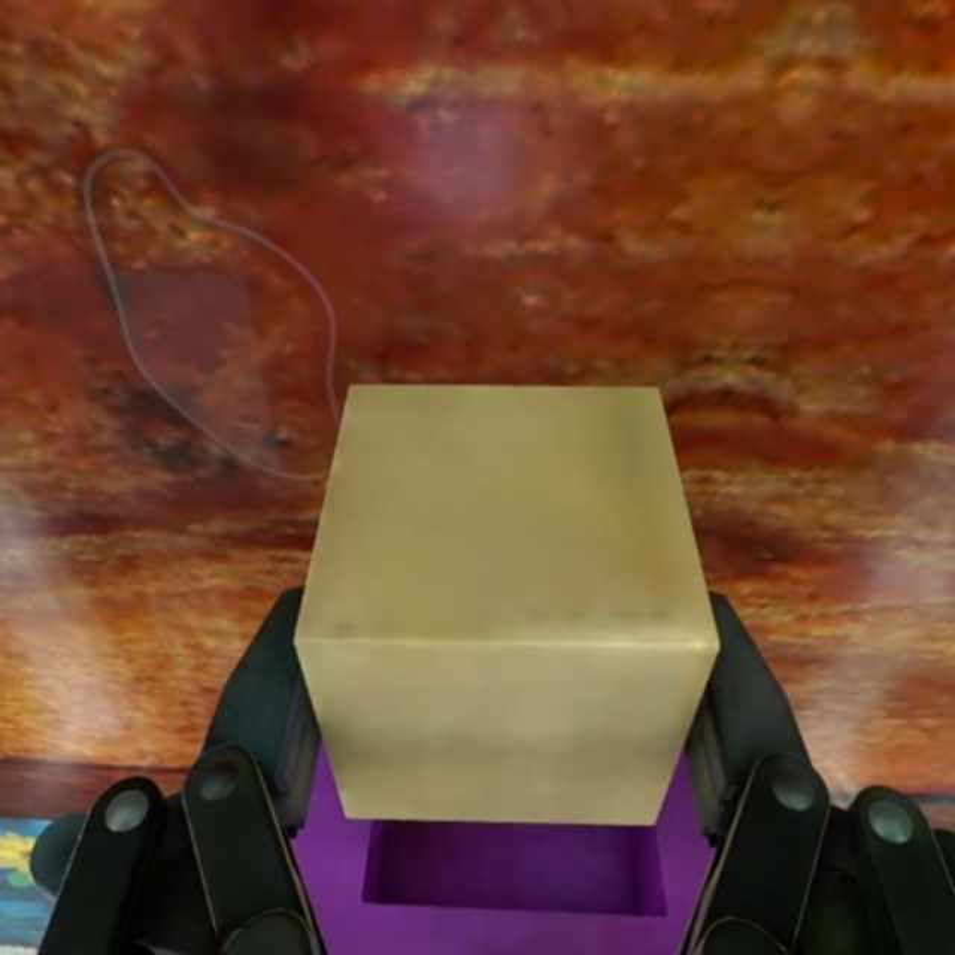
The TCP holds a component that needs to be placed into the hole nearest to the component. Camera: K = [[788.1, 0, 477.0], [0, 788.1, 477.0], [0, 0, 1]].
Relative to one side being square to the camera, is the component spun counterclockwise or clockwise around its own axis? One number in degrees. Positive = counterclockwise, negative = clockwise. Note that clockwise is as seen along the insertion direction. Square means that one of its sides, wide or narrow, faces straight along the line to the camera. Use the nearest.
+1
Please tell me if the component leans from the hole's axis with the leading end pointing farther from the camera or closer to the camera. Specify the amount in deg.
farther, 3°
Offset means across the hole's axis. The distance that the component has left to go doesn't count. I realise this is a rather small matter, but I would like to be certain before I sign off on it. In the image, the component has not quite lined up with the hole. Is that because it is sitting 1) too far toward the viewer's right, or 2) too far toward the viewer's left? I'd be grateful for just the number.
2
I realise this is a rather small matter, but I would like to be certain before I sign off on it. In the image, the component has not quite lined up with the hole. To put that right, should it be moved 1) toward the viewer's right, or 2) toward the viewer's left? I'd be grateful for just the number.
1
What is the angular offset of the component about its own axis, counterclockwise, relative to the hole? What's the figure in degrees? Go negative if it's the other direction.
+1
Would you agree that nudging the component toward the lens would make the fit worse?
No
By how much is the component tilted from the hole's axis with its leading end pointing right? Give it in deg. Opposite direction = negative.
+1
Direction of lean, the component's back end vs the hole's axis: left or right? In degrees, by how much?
left, 1°
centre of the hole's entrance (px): (513, 767)
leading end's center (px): (499, 687)
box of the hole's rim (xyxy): [359, 653, 668, 917]
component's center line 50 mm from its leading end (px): (503, 534)
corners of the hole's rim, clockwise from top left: (394, 653), (633, 662), (668, 917), (359, 903)
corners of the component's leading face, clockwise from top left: (378, 578), (621, 582), (654, 826), (343, 820)
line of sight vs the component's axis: 31°
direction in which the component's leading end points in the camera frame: [0.00, 0.72, 0.70]
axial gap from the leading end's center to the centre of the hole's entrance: 25 mm
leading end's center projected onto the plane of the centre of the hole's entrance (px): (495, 747)
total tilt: 3°
